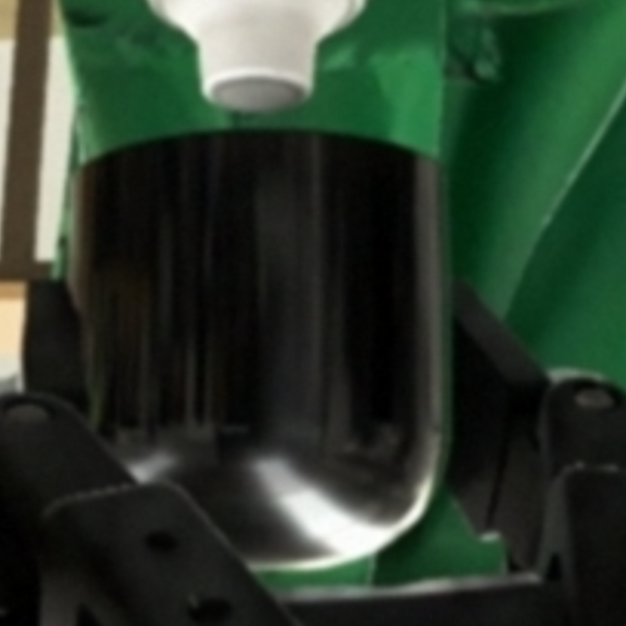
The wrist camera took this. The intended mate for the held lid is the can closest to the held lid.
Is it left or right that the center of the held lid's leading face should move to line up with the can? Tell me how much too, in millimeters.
0 mm

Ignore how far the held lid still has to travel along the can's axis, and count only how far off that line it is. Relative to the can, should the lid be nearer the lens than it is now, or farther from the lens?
Nearer

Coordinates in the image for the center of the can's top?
(257, 95)

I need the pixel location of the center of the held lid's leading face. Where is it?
(259, 187)

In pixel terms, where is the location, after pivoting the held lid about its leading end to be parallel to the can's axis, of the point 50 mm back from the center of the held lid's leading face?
(248, 546)

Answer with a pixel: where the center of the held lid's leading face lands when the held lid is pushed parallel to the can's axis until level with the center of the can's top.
(259, 102)

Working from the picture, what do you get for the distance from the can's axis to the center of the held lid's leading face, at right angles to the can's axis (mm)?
3 mm
